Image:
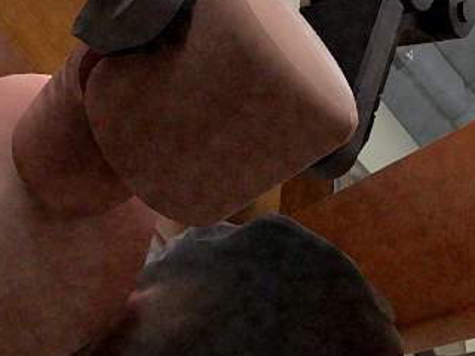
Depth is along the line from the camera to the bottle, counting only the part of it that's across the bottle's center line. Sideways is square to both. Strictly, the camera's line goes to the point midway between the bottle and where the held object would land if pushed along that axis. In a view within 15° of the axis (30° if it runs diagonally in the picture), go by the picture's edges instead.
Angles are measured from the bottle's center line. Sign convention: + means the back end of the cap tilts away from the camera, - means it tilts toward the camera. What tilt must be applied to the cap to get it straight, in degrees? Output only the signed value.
-9.8

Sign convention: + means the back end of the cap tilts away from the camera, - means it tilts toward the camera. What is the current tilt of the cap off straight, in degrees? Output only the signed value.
+9.8

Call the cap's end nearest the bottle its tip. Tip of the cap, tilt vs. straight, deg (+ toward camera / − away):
9.8°

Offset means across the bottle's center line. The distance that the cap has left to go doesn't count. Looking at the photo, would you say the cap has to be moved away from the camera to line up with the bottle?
Yes

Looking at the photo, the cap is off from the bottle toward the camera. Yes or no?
Yes

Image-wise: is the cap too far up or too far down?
Too far down

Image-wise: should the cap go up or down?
Up

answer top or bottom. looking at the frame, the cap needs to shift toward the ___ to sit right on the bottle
top
